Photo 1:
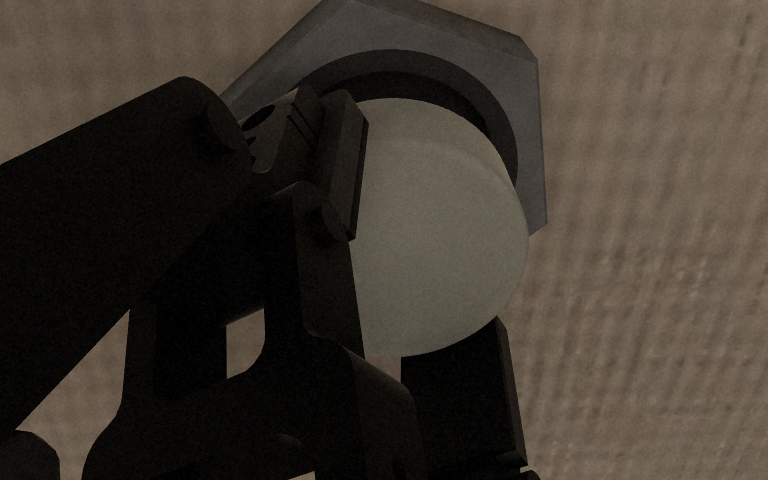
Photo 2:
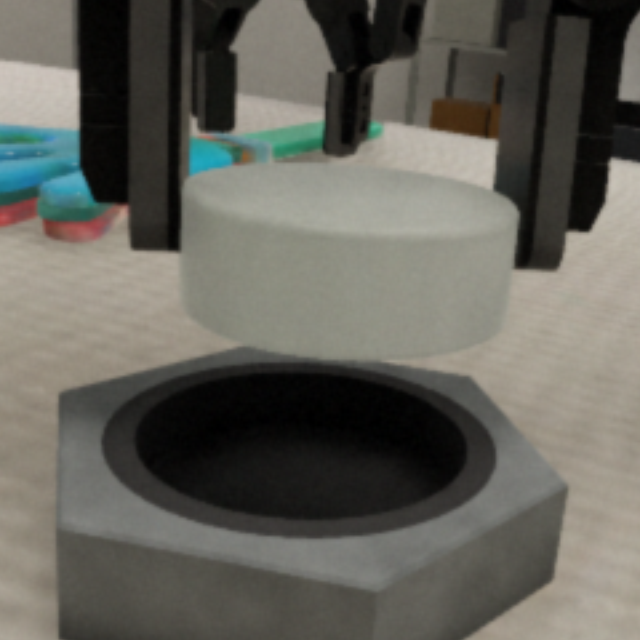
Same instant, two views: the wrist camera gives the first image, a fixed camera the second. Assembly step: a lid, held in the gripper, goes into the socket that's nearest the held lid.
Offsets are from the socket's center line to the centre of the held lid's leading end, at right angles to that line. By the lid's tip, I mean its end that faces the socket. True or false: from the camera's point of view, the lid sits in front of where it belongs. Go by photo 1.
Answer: True
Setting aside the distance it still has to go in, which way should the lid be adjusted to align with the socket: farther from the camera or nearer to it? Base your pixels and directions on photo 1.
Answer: Farther
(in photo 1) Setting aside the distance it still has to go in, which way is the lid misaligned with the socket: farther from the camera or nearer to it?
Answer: Nearer
